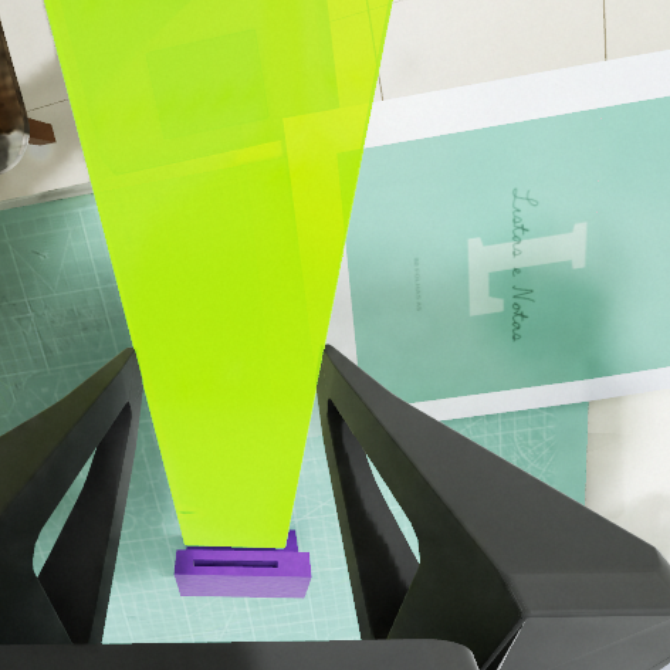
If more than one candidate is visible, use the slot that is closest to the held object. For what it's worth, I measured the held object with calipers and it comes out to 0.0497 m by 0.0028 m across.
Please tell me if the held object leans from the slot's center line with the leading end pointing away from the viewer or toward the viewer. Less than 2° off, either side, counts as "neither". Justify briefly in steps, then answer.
Leading end at [234, 543]
50 mm back along its center line: [233, 502]
If it were straight, that would be at [233, 500]
The difference has a component of 1.7 px toward the viewer
At about 2.46 px/mm, that's 1.7 / 2.46 = 0.7 mm
Its rear end leans asin(0.7 / 50) = 1° that way, so its leading end points away from the viewer
Answer: neither
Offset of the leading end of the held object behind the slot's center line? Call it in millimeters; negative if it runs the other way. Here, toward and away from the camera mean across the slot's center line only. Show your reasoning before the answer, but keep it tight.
Leading end at [234, 543], slot at [235, 563]
Gap along the axis ≈ 54.5 mm
Pushed straight in, it lands at [235, 578]
Its miss has a component of 14.6 px toward the viewer
Scale that way ≈ 1.96 px/mm
Offset = 14.6 / 1.96 = 7.4 mm
Answer: -7.4
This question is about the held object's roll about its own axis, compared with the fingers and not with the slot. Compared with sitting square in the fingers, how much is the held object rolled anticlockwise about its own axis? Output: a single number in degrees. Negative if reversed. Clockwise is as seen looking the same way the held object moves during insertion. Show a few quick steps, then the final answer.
Across its leading end, its midline runs from [185, 542] to [284, 545]
Square in the fingers, that would run from [185, 544] to [284, 543]
So it's rolled about 2° clockwise
Answer: -2
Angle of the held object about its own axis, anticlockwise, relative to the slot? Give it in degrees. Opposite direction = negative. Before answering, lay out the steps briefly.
Across its leading end, its midline runs from [185, 542] to [284, 545]
Matched to the slot, that would run from [185, 543] to [284, 544]
So it's rolled about 1° clockwise
Answer: -1
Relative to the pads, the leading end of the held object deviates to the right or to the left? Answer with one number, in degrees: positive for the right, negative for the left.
0
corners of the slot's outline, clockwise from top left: [193, 559], [277, 561], [277, 567], [192, 566]
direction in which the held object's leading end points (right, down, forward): [0.01, 0.74, 0.67]
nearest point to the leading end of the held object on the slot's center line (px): [234, 527]
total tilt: 1°
